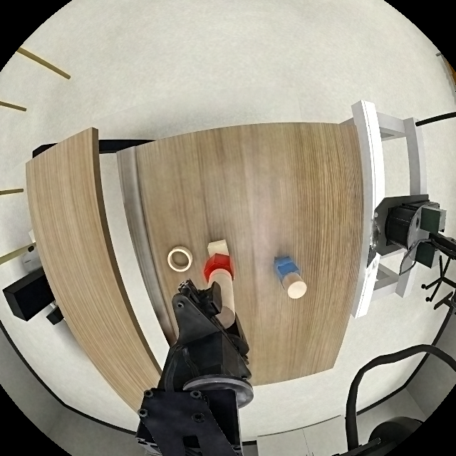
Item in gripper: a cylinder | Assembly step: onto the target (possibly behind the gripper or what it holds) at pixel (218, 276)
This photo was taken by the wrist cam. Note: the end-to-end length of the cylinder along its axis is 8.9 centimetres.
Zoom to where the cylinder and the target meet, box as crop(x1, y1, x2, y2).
crop(150, 250, 250, 350)
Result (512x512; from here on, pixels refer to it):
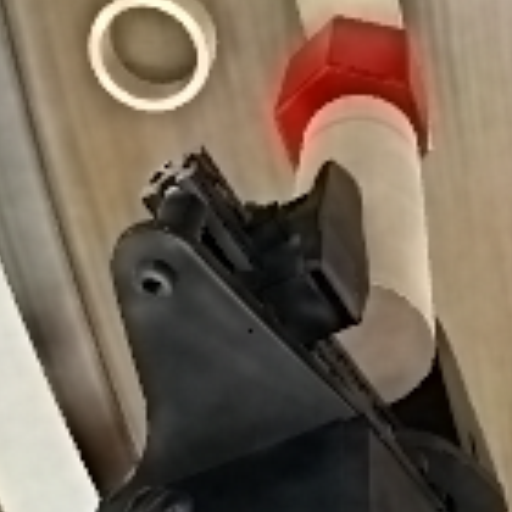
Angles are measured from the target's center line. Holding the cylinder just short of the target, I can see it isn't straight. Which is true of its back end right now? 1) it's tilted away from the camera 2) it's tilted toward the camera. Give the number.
2
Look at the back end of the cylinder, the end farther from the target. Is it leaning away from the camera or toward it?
Toward it
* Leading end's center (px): (360, 147)
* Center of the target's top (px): (351, 134)
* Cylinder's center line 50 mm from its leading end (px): (355, 241)
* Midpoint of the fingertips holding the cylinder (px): (349, 274)
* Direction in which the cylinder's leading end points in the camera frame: [-0.01, -0.15, 0.99]
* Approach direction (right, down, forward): [-0.01, -0.21, 0.98]
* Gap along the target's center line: 7.5 mm
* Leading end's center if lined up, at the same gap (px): (350, 147)
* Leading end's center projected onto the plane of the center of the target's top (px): (361, 134)
